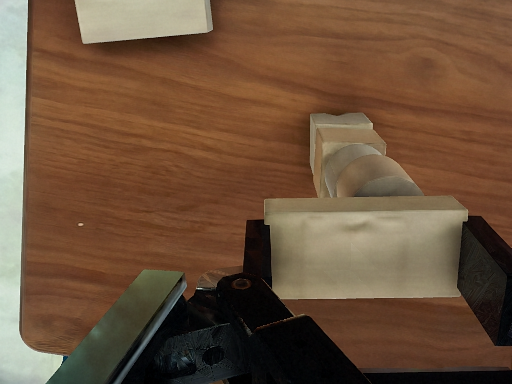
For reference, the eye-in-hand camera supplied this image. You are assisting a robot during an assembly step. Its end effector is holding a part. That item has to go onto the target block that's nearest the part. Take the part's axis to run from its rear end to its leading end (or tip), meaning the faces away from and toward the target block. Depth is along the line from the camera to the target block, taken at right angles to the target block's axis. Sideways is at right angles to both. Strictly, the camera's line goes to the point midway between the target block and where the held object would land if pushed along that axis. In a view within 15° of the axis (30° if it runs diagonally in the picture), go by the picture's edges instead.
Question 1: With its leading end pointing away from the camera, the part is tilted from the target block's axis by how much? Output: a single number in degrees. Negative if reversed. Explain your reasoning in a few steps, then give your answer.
If it were straight, the part would be seen about 26° from end-on
It's seen about 23° from end-on
Its rear end leans 26 - 23 = 3° toward the camera, so its leading end points away from the camera
Answer: +3
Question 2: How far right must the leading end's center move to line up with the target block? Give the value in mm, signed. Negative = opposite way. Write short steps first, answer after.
Leading end at [356, 238], target block at [387, 215]
Gap along the axis ≈ 14.1 mm
Pushed straight on, it lands at [349, 221]
Its miss has a component of 36.6 px left
Scale that way ≈ 2.88 px/mm
Offset = 36.6 / 2.88 = 12.7 mm
Answer: +12.7
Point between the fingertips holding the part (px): [358, 239]
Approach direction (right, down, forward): [0.01, -0.33, 0.95]
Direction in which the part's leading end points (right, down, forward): [0.02, -0.27, 0.96]
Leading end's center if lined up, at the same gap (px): [397, 231]
